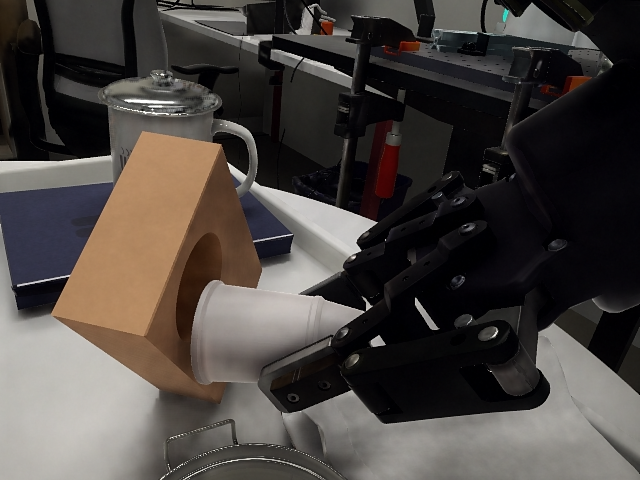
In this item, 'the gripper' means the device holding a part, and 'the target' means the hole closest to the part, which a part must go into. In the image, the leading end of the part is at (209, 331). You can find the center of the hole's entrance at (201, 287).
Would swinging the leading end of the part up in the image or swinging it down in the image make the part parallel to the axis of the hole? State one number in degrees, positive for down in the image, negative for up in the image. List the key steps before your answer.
Leading end at (209, 331)
30 mm back along its center line: (275, 337)
If it were straight, that would be at (273, 345)
The difference has a component of 8.7 px up in the image
At about 2.32 px/mm, that's 8.7 / 2.32 = 3.8 mm
Its rear end leans asin(3.8 / 30) = 7° that way, so its leading end points down in the image
So: -7

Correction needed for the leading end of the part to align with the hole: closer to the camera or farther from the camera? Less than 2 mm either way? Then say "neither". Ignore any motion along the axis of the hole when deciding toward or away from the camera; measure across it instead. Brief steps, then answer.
Leading end at (209, 331), hole at (201, 287)
Gap along the axis ≈ 7.0 mm
Pushed straight in, it lands at (194, 328)
Its miss has a component of 3.8 px farther from the camera
Scale that way ≈ 0.76 px/mm
Offset = 3.8 / 0.76 = 5.0 mm
So: Closer

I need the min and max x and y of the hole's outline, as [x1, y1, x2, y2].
[175, 232, 221, 342]

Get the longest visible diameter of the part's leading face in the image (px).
104

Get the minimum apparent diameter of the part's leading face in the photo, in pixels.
32

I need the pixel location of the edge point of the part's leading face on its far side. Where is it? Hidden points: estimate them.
(223, 332)

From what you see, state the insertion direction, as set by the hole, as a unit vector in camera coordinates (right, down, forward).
[-0.97, -0.18, 0.14]

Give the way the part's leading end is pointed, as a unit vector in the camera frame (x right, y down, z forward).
[-0.99, -0.06, 0.12]

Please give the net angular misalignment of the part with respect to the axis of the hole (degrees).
7
